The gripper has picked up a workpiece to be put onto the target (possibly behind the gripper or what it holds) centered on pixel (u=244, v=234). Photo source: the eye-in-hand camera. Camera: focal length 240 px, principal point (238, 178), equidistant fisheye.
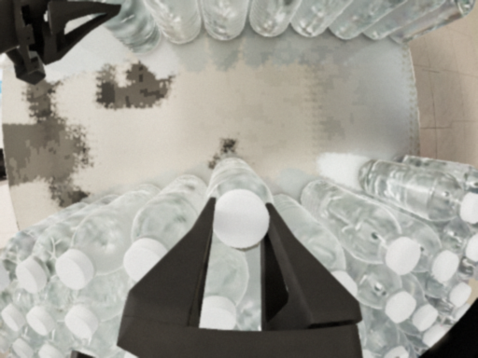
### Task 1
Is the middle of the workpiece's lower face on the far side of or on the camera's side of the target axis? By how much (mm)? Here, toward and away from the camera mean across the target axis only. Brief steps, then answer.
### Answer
Leading end at (239, 214), target at (244, 234)
Gap along the axis ≈ 4.5 mm
Pushed straight on, it lands at (238, 212)
Its miss has a component of 22.7 px towards the camera
Scale that way ≈ 1.64 px/mm
Offset = 22.7 / 1.64 = 13.8 mm
=> 13.8 mm to the camera's side
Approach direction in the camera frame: [-0.06, -0.16, 0.98]
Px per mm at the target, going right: 1.7
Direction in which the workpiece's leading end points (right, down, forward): [-0.07, -0.13, 0.99]
